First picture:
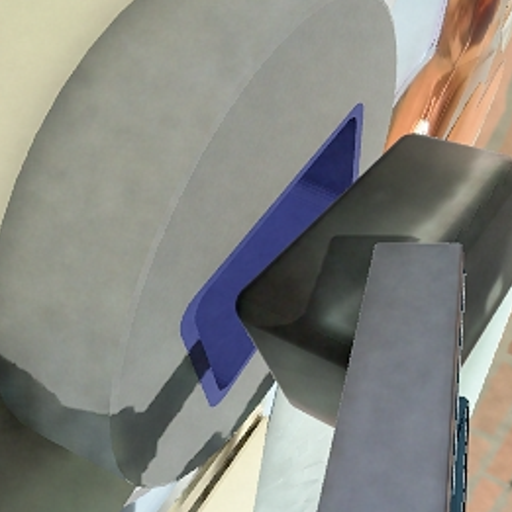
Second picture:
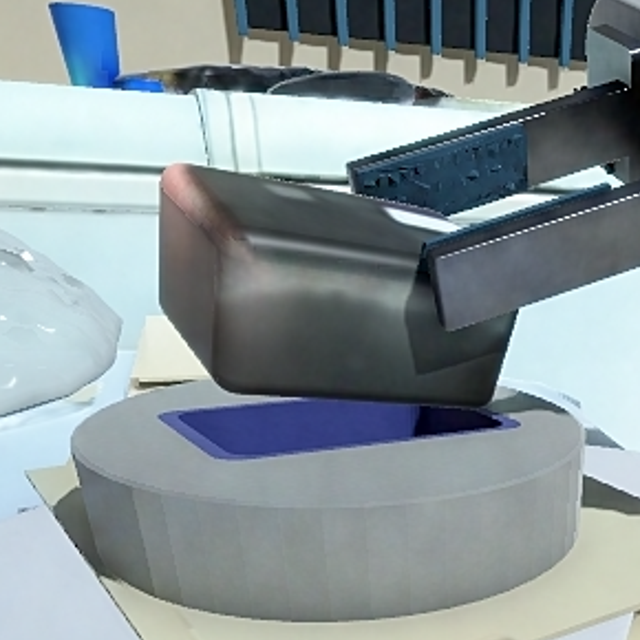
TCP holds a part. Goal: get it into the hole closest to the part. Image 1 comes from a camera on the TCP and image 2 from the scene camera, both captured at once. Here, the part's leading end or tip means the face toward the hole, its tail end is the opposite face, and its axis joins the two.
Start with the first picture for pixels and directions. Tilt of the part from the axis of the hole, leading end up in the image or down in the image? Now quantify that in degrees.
Down, 3°

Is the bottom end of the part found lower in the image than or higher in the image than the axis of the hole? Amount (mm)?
Higher, 4 mm

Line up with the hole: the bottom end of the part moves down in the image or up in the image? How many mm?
Down, 4 mm

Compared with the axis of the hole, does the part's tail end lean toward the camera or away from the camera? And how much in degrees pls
Toward, 18°

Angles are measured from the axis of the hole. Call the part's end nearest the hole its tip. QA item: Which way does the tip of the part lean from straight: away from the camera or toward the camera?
The tip leans 18° away from the camera.
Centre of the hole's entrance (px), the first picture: (290, 246)
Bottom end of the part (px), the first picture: (343, 256)
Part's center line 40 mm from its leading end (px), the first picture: (468, 303)
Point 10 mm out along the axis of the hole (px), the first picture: (321, 260)
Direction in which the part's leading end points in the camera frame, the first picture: [-0.85, -0.30, 0.44]
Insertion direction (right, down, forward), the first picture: [-0.90, -0.40, 0.14]
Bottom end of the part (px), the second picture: (332, 368)
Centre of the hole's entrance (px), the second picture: (343, 419)
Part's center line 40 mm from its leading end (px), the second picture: (354, 220)
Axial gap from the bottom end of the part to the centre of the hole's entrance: 16 mm
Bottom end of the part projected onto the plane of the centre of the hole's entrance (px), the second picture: (336, 422)
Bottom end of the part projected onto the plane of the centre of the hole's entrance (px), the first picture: (296, 235)

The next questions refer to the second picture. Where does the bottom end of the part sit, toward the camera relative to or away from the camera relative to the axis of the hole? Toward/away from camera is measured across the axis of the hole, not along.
Toward

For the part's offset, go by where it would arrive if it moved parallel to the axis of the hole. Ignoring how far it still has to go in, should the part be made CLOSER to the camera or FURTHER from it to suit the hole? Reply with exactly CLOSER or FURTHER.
FURTHER

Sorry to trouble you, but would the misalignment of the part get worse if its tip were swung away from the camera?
Yes

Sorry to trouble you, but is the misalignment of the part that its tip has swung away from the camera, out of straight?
Yes
